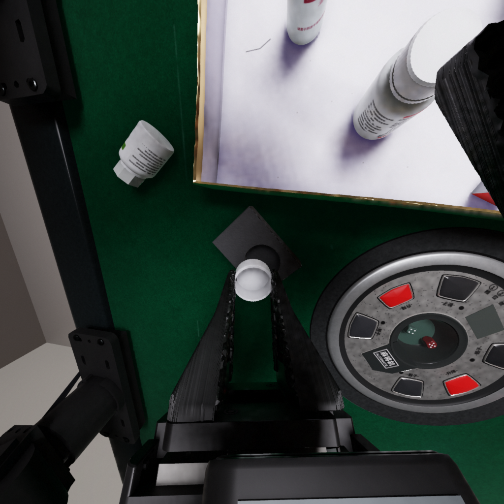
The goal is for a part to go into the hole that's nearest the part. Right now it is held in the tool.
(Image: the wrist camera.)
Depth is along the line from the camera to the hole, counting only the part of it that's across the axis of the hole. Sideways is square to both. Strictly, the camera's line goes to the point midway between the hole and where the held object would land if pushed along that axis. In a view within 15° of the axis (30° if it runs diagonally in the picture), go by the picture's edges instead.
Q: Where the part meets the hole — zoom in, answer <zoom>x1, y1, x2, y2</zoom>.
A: <zoom>220, 230, 320, 330</zoom>
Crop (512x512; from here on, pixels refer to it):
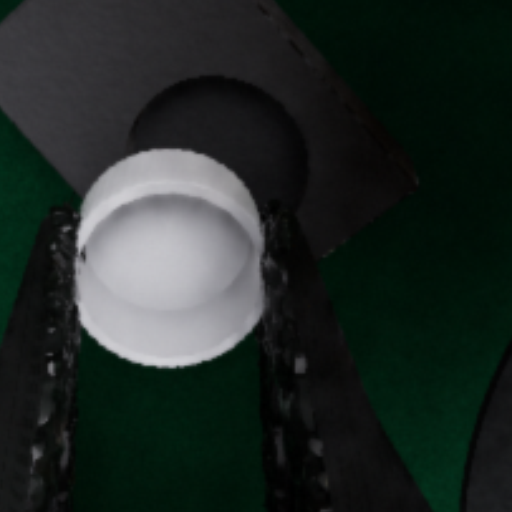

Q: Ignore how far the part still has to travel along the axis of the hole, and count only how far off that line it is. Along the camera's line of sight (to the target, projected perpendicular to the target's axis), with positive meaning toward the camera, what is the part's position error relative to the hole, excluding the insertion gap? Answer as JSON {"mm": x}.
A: {"mm": -3}

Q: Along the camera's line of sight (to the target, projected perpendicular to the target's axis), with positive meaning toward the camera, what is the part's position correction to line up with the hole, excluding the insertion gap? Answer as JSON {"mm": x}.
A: {"mm": 3}

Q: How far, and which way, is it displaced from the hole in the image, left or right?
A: 3 mm left

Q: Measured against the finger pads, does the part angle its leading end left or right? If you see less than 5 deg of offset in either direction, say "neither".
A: neither

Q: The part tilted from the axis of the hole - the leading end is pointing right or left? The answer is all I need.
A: left
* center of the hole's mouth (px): (214, 166)
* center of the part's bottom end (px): (168, 232)
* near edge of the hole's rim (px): (252, 84)
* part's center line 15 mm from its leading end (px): (169, 276)
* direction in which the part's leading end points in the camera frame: [0.00, -0.30, 0.95]
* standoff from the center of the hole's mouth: 29 mm
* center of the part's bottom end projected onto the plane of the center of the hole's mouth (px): (195, 176)
